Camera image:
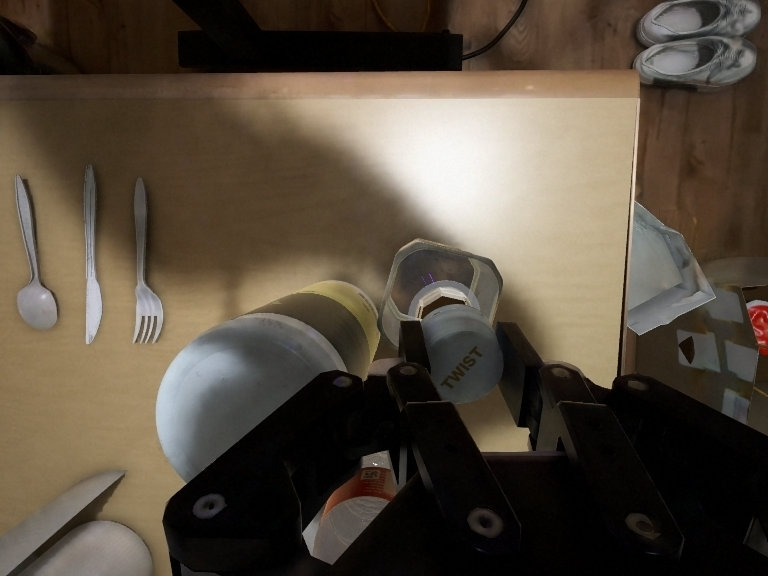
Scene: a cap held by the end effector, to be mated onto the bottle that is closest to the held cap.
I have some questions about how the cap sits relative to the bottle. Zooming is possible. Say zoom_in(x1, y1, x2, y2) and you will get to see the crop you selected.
zoom_in(380, 260, 530, 410)
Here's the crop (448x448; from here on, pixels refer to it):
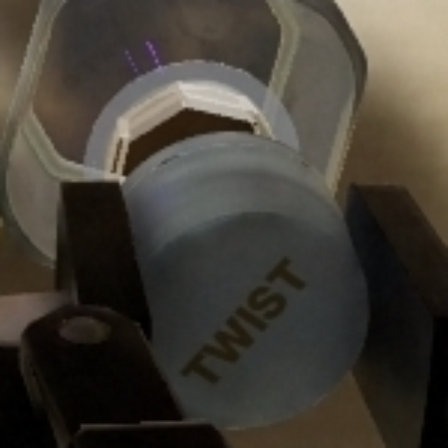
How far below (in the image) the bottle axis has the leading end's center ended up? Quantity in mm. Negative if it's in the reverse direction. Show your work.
Leading end at [217, 241], bottle at [200, 192]
Gap along the axis ≈ 5.9 mm
Pushed straight on, it lands at [213, 231]
Its miss has a component of 39.1 px down in the image
Scale that way ≈ 7.26 px/mm
Offset = 39.1 / 7.26 = 5.4 mm
Answer: 5.4
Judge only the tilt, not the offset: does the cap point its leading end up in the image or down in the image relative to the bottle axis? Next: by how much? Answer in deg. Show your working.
Leading end at [217, 241]
20 mm back along its center line: [244, 317]
If it were straight, that would be at [231, 280]
The difference has a component of 37.5 px down in the image
At about 8.34 px/mm, that's 37.5 / 8.34 = 4.5 mm
Its rear end leans asin(4.5 / 20) = 13° that way, so its leading end points up in the image
Answer: 13° up
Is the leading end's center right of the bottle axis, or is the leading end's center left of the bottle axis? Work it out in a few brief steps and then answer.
Leading end at [217, 241], bottle at [200, 192]
Gap along the axis ≈ 5.9 mm
Pushed straight on, it lands at [213, 231]
Its miss has a component of 13.9 px right
Scale that way ≈ 7.44 px/mm
Offset = 13.9 / 7.44 = 1.9 mm
Answer: Right
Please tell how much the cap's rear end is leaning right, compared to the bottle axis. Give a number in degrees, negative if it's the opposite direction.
5
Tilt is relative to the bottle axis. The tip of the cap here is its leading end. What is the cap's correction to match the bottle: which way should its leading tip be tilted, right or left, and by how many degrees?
Right, 5 degrees
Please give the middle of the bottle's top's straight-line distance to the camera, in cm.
18.5 cm
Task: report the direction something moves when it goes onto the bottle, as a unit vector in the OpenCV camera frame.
[0.07, -0.11, 0.99]
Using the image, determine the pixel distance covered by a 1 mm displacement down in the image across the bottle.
7.3
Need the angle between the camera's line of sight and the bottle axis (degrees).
12
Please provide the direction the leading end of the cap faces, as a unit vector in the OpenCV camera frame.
[-0.02, -0.33, 0.94]
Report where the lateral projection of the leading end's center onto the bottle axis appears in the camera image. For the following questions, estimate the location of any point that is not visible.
[203, 201]
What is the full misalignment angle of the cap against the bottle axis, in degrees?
14
